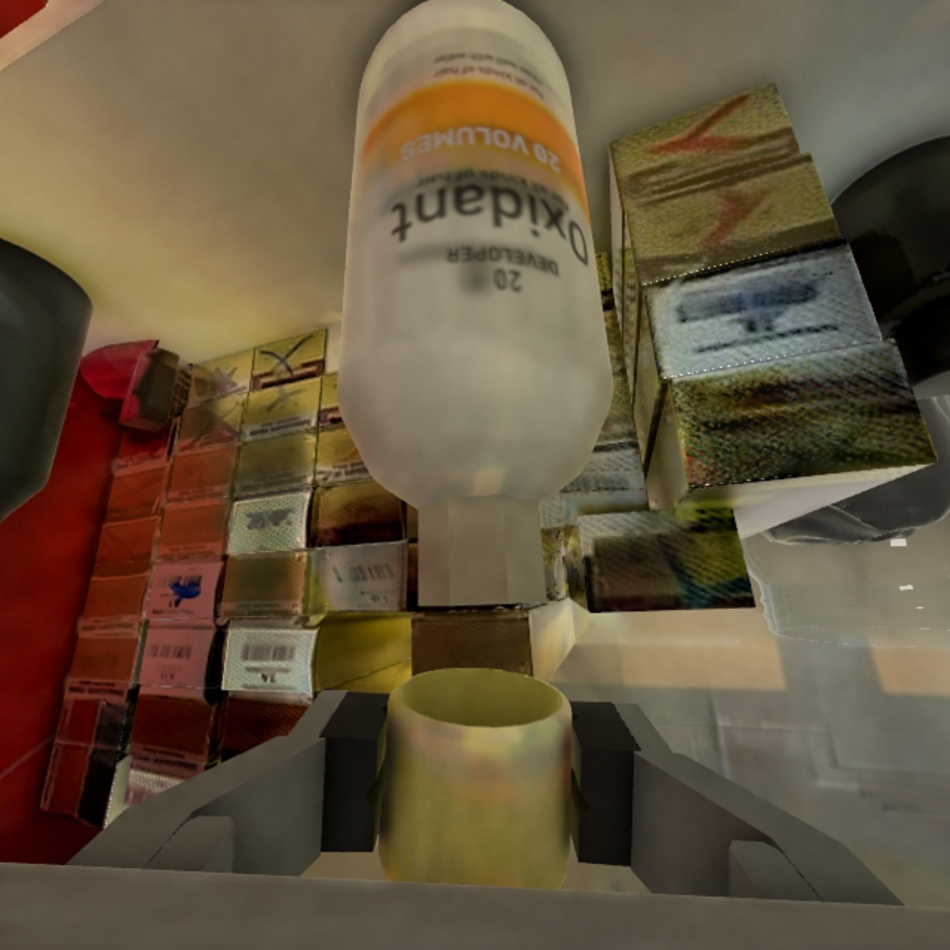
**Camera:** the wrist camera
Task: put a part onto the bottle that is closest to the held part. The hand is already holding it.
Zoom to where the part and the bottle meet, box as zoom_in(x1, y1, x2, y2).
zoom_in(240, 550, 630, 940)
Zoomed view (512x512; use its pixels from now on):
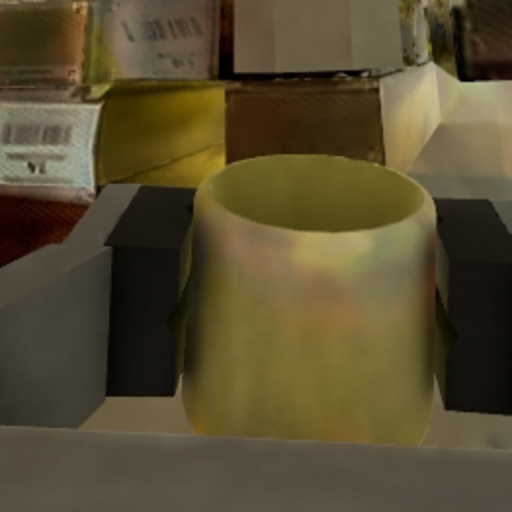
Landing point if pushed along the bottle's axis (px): (310, 70)
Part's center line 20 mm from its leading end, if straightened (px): (321, 353)
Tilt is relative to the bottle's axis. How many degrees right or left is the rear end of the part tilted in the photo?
5° left.
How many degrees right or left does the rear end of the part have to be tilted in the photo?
5° right.
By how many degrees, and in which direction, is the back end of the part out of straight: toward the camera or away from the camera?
6°, away from the camera
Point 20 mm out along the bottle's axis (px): (325, 204)
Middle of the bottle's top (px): (319, 68)
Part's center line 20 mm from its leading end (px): (309, 343)
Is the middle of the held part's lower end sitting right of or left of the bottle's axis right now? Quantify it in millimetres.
Left, 1.5 mm
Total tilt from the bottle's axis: 7°
